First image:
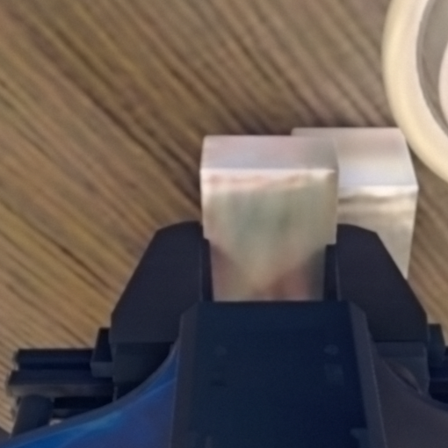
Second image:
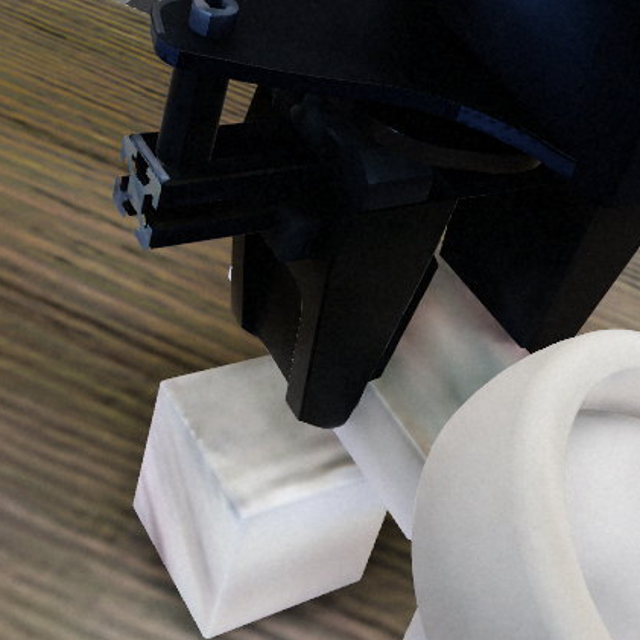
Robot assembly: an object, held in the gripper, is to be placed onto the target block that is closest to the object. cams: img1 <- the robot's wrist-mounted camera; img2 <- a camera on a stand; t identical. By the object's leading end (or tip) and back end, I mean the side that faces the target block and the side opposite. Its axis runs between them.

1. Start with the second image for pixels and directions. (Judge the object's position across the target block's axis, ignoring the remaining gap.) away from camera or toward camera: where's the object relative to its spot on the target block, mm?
away from camera, 15.2 mm

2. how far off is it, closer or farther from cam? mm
farther, 15.2 mm

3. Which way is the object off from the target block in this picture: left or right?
right

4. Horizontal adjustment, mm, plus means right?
-13.1 mm
